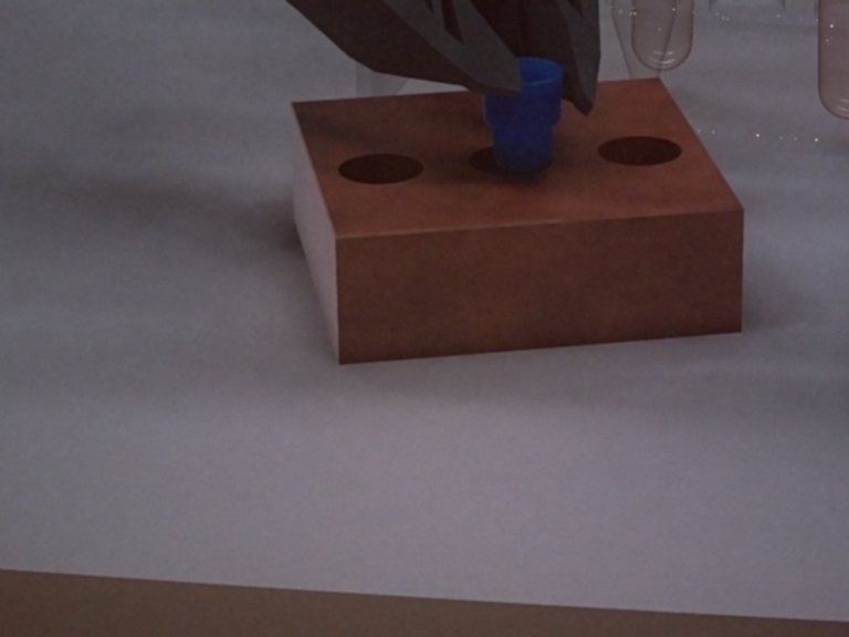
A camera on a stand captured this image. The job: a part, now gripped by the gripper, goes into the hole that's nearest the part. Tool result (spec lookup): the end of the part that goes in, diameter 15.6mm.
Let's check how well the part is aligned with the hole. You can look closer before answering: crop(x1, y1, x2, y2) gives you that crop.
crop(410, 0, 640, 230)
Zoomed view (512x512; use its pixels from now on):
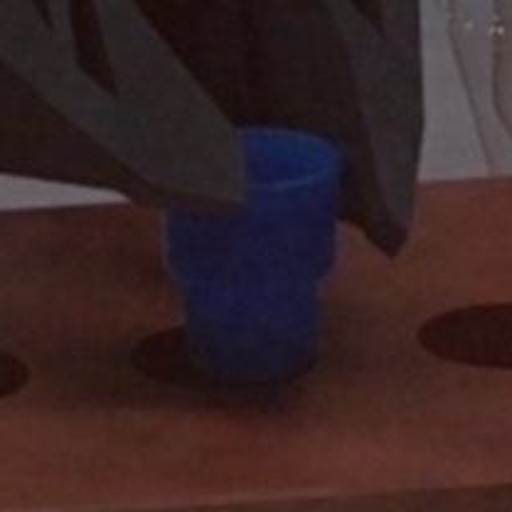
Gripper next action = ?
Move the part 2.5 mm left and 8.0 mm farther from the camera. Then slide it straight in.
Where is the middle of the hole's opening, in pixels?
(223, 355)
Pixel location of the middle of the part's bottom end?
(251, 363)
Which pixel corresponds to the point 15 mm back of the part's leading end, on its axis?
(250, 206)
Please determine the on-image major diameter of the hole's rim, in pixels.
189 px
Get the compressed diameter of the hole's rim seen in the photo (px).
67 px
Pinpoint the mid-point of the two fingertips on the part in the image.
(286, 266)
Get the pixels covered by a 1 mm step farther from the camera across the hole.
3.9
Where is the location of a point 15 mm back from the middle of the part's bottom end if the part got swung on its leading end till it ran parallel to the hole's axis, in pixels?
(250, 205)
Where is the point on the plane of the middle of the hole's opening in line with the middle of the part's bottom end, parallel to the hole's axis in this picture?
(251, 386)
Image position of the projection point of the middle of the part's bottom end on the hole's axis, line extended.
(223, 332)
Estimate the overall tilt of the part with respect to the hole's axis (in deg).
1 deg
